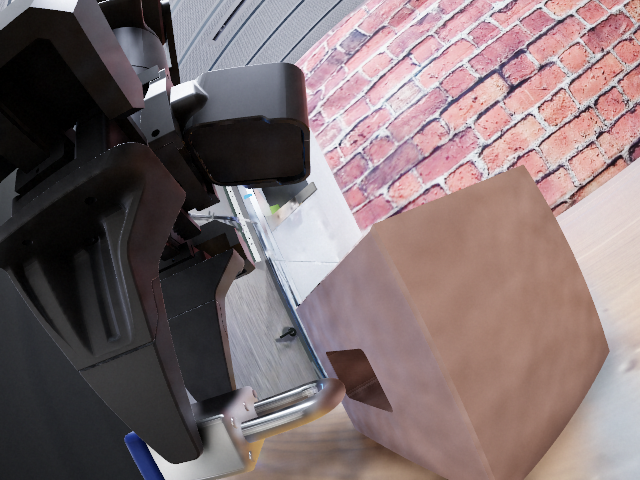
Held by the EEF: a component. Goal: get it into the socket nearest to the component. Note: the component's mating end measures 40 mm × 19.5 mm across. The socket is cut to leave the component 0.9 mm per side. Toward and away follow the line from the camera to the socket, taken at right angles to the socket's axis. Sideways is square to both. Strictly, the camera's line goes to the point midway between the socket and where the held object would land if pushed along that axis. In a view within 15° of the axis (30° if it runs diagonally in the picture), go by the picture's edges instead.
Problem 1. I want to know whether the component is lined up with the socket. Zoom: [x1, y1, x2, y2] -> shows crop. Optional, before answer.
[90, 120, 450, 480]
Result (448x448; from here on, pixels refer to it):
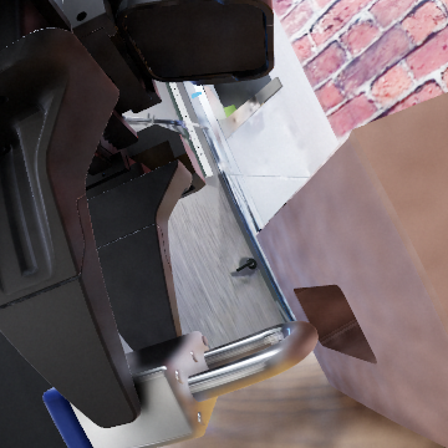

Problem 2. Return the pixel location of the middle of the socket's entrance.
[328, 321]

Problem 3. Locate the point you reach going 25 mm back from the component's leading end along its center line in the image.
[229, 364]

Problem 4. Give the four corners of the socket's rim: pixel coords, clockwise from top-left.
[292, 288], [338, 284], [379, 365], [321, 345]

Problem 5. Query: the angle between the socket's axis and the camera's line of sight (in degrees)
74.9

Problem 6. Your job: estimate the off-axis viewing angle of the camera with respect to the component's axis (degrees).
88.9

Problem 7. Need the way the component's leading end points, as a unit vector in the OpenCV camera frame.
[0.92, -0.38, 0.14]

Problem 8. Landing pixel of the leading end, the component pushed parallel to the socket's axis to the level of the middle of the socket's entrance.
[329, 323]

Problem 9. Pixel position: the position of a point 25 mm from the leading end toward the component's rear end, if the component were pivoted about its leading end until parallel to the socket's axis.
[230, 372]

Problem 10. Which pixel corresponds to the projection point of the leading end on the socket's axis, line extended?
[315, 328]

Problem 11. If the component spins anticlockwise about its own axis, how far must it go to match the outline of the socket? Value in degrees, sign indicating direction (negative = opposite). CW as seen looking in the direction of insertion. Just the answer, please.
2.7

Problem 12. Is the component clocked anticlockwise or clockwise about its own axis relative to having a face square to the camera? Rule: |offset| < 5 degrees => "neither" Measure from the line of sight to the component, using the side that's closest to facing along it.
clockwise

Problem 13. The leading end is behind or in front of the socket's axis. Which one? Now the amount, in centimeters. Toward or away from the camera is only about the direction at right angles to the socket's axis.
0.0 cm

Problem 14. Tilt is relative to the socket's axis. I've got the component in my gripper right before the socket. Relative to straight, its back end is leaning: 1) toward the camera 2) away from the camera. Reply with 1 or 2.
2

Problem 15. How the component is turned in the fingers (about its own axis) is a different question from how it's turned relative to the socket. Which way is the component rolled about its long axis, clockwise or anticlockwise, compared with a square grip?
clockwise

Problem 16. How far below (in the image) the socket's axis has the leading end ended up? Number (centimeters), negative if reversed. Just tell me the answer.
0.1

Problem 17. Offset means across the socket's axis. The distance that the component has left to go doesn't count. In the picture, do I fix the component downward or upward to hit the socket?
Fix it upward in the picture.

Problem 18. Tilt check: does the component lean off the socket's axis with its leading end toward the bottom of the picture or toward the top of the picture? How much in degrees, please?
4.9 degrees down

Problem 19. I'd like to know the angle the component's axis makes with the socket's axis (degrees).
12.8
